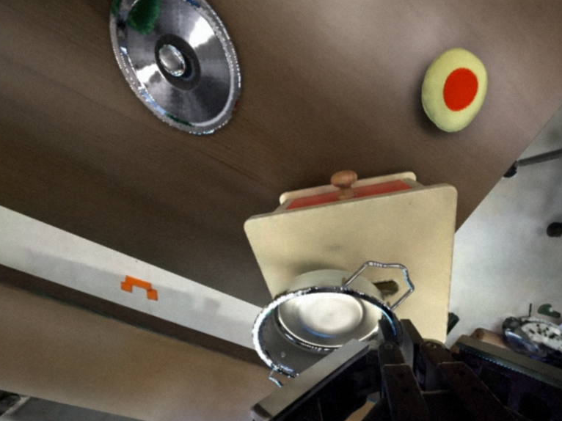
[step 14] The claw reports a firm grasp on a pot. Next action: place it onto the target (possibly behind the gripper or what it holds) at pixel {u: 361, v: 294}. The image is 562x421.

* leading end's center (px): x=331, y=313
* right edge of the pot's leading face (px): x=385, y=312
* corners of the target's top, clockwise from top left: x=238, y=222, x=459, y=184, x=446, y=345, x=299, y=364
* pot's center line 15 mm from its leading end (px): x=330, y=328
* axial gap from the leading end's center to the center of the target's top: 18 mm
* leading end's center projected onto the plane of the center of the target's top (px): x=332, y=299

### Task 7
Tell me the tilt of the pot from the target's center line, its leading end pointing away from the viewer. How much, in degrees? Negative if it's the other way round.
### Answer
-5

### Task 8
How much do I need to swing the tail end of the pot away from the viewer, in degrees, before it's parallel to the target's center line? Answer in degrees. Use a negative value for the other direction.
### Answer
-5

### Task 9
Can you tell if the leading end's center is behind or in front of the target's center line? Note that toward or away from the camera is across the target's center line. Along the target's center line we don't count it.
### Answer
behind
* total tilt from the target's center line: 5°
